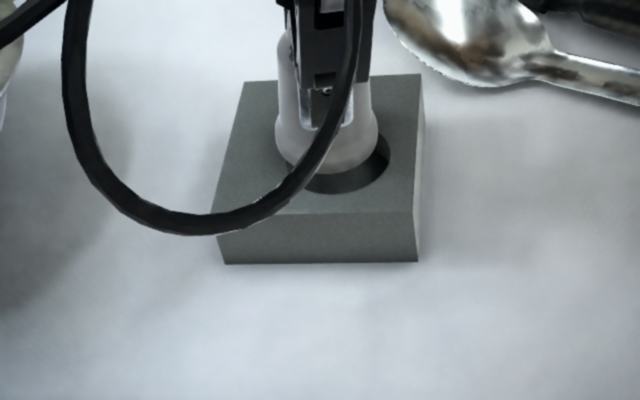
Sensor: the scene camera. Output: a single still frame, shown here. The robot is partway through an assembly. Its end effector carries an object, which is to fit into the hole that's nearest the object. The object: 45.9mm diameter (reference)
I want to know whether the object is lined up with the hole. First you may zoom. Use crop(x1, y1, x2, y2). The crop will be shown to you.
crop(190, 30, 380, 220)
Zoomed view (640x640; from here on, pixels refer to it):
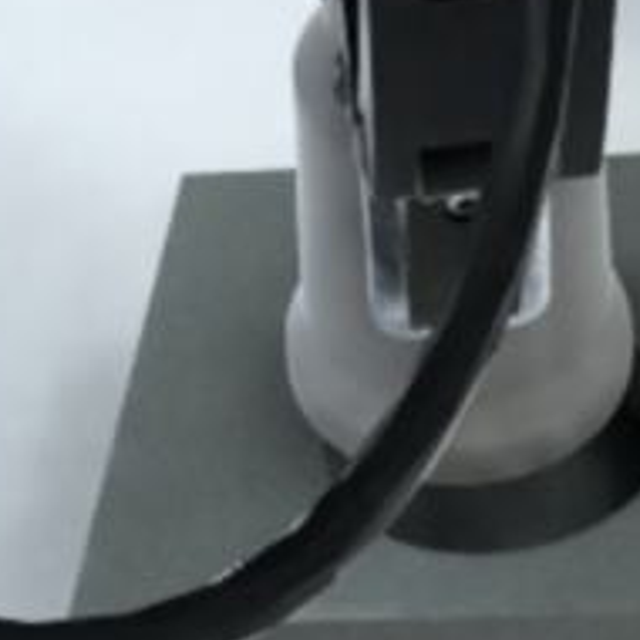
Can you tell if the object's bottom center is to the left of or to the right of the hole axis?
Left
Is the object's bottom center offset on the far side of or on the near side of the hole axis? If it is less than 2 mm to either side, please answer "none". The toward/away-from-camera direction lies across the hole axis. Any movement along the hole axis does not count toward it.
Far side
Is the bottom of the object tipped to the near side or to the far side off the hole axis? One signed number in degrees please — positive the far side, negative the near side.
6
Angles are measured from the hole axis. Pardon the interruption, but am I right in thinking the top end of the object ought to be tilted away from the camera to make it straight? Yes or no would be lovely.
Yes
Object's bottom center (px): (460, 362)
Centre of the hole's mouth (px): (498, 429)
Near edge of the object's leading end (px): (481, 489)
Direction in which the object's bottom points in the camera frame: [0.04, 0.64, 0.76]
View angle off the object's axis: 44°
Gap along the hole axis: 5.3 mm
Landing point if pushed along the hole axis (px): (465, 392)
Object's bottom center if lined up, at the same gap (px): (493, 400)
